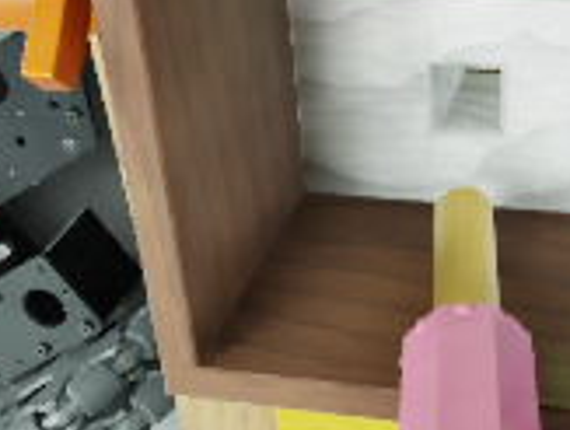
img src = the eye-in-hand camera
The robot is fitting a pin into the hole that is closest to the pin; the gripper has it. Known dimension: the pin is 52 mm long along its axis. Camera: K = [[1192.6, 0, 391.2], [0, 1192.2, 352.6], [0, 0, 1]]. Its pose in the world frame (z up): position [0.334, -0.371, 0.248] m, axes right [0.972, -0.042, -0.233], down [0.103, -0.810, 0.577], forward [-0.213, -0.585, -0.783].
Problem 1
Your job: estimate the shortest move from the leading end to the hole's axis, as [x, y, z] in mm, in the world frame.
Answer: [-1.1, 7.4, 0.0]
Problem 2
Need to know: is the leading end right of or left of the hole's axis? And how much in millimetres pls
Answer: 3.6 mm right
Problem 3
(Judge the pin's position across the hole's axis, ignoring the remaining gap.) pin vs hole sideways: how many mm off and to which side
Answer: 3.6 mm, right
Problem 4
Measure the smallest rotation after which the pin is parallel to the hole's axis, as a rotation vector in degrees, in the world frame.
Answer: [1, -11, 0]
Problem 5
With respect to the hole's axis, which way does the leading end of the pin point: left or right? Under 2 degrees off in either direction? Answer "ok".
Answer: Left
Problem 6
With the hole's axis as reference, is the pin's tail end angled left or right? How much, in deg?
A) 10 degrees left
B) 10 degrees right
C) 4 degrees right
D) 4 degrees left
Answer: B
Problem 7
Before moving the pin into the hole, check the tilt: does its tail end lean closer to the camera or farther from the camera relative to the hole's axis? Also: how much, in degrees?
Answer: 5 degrees closer
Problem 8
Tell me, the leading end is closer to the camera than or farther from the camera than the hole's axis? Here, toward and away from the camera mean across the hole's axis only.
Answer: Farther
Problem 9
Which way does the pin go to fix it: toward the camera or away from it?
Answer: Toward the camera, 6.5 mm.
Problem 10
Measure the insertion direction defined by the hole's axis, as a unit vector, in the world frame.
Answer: [0.00, 0.00, -1.00]
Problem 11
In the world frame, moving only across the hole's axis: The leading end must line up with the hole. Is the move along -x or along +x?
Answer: -x
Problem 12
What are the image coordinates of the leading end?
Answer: x=463, y=199
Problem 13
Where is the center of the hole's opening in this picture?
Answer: x=468, y=102
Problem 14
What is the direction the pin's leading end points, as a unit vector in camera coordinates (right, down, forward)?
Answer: [0.04, -0.58, 0.82]
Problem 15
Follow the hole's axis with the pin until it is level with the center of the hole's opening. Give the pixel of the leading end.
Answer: x=477, y=163
